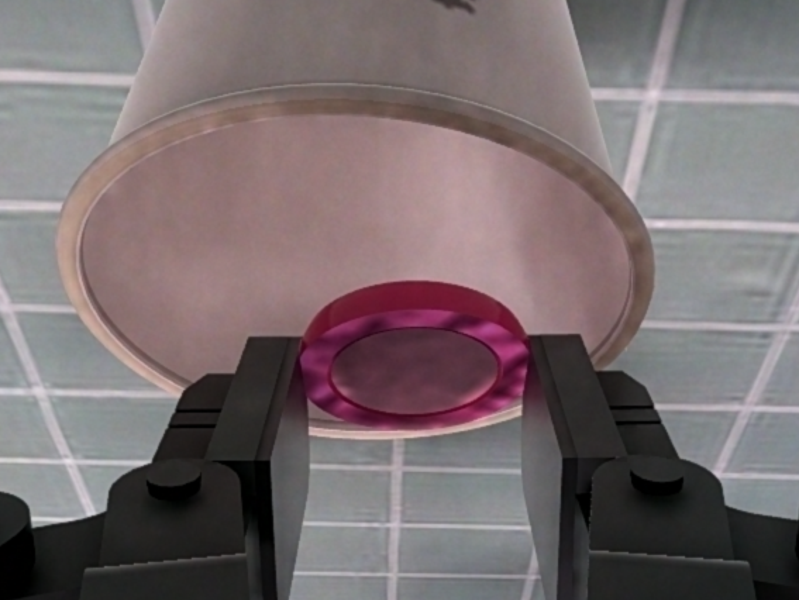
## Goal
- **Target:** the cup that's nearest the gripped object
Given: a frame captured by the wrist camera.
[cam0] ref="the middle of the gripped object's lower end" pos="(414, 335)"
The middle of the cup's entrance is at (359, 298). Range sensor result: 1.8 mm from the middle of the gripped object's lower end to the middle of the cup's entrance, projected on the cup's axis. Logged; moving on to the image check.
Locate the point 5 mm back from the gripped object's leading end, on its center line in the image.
(415, 368)
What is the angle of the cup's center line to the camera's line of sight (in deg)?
54
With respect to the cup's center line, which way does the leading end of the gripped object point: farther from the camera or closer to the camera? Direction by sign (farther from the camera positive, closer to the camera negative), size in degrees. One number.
-1
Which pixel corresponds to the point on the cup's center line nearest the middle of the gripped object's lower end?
(358, 310)
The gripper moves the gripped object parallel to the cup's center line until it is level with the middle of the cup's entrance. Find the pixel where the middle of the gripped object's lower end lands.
(414, 323)
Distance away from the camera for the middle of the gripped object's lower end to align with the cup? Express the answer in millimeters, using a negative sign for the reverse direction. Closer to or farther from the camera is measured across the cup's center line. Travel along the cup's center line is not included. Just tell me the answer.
-5.3
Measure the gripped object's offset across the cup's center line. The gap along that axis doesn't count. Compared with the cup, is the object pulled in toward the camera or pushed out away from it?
Pushed out
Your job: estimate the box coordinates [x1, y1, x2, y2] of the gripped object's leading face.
[305, 270, 522, 391]
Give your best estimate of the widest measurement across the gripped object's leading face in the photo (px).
218
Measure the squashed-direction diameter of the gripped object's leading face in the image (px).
120
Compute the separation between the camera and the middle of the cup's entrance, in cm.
15.5 cm
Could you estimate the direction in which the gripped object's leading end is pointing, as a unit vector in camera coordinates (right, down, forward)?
[-0.02, -0.82, 0.57]
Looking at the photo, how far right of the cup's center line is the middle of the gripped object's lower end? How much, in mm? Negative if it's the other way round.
7.1
